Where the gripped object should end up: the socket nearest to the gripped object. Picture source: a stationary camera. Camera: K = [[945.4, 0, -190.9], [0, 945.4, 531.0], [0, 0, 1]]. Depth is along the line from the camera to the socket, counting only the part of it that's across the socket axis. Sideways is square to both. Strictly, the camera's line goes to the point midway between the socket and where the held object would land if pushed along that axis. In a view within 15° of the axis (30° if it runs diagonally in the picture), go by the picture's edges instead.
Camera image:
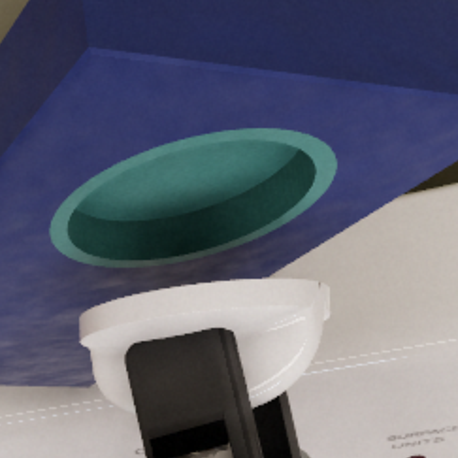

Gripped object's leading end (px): (198, 306)
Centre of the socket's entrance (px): (186, 207)
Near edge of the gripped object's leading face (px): (192, 284)
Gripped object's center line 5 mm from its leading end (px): (199, 329)
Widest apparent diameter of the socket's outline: 255 px
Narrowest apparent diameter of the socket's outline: 102 px
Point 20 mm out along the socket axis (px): (198, 291)
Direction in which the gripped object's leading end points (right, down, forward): [-0.05, -1.00, -0.03]
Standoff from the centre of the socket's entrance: 23.6 mm
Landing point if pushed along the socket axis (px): (183, 207)
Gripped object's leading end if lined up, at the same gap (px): (200, 306)
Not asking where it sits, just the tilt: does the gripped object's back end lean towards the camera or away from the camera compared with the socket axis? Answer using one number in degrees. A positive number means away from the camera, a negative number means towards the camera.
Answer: 10
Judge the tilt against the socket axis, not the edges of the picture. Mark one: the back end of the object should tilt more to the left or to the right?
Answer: right
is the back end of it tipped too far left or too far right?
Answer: left
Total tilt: 11 degrees
